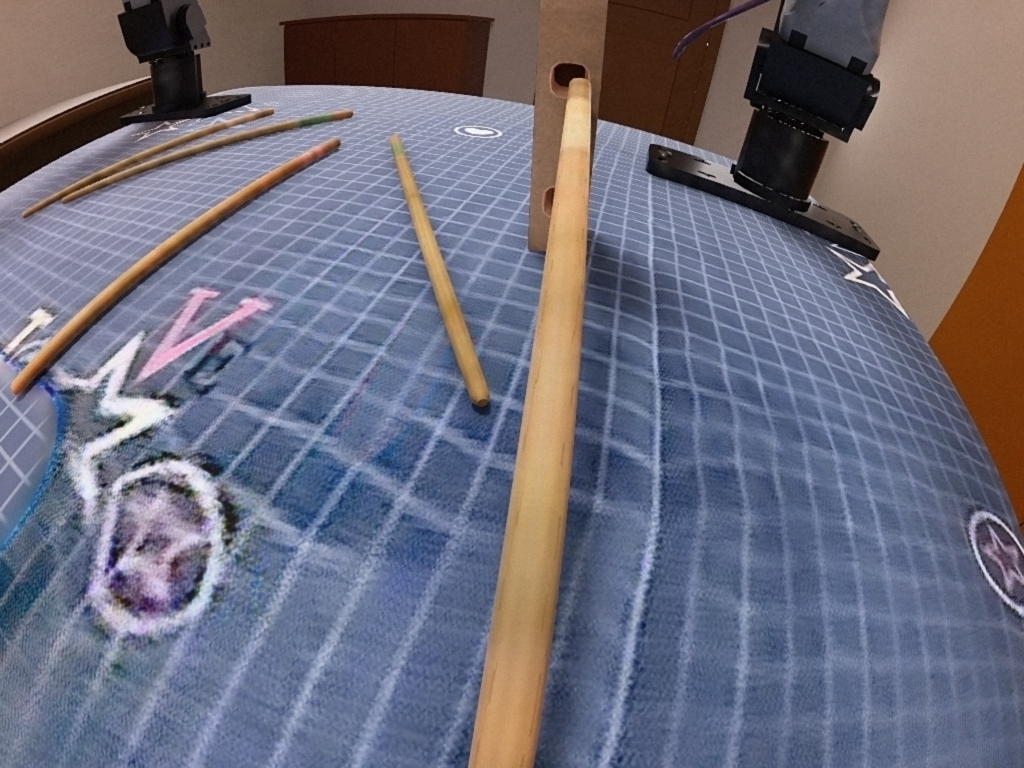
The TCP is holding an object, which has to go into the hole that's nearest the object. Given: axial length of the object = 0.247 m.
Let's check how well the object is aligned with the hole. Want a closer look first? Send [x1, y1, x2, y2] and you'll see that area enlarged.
[520, 20, 620, 120]
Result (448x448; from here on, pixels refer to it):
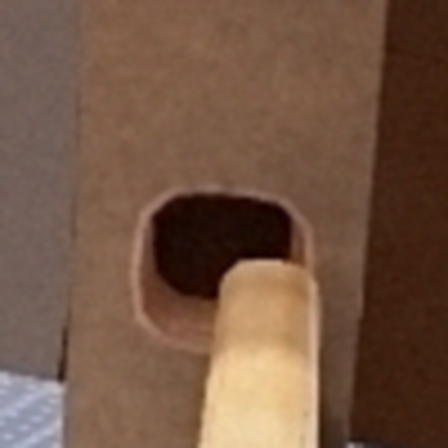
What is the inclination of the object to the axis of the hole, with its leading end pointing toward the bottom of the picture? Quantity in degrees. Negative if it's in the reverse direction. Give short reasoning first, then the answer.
Leading end at (269,293)
20 mm back along its center line: (262,392)
If it were straight, that would be at (276,327)
The difference has a component of 66.3 px toward the bottom of the picture
At about 14.98 px/mm, that's 66.3 / 14.98 = 4.4 mm
Its tail end leans asin(4.4 / 20) = 13° that way, so its leading end points toward the top of the picture
Answer: -13
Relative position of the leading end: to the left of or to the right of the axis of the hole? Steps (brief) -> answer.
Leading end at (269,293), hole at (222,270)
Gap along the axis ≈ 16.2 mm
Pushed straight in, it lands at (265,271)
Its miss has a component of 42.6 px right
Scale that way ≈ 12.93 px/mm
Offset = 42.6 / 12.93 = 3.3 mm
Answer: right
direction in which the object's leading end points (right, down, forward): [0.14, -0.82, 0.55]
